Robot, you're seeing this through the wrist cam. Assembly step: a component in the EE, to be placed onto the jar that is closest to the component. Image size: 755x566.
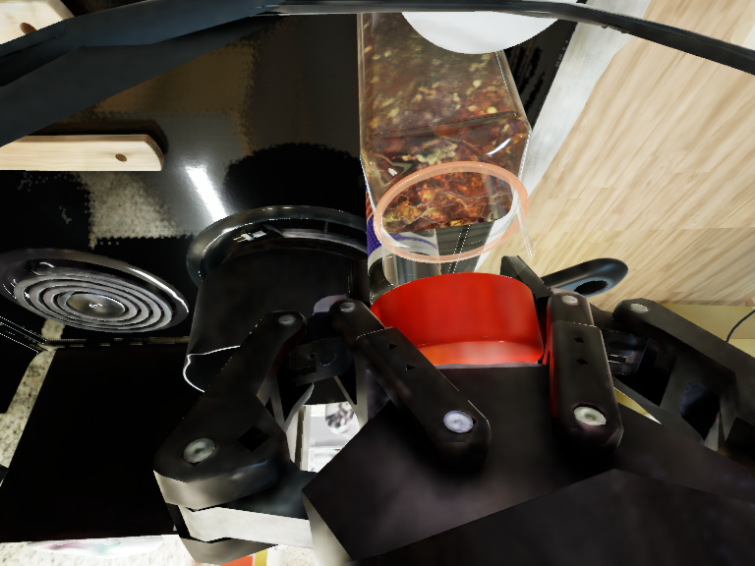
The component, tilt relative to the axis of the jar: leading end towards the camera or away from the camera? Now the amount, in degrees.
3 deg towards
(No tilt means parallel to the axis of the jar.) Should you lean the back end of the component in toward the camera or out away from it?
toward
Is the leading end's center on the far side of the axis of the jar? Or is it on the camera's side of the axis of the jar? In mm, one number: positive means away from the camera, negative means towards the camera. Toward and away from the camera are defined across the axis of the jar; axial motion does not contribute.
10.1
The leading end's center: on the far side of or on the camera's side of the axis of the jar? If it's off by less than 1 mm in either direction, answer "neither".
Far side
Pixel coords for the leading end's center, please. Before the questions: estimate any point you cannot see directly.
[448, 309]
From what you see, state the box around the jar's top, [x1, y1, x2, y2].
[373, 165, 528, 264]
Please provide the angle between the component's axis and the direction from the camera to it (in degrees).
68
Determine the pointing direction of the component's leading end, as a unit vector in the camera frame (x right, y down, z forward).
[-0.04, -0.89, 0.44]
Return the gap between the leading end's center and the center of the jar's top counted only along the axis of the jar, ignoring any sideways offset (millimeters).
29.6
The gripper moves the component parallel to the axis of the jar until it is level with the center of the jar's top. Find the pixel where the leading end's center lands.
[439, 240]
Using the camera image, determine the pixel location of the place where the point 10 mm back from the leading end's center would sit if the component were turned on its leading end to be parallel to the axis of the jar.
[452, 336]
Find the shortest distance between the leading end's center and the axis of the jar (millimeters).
11.2
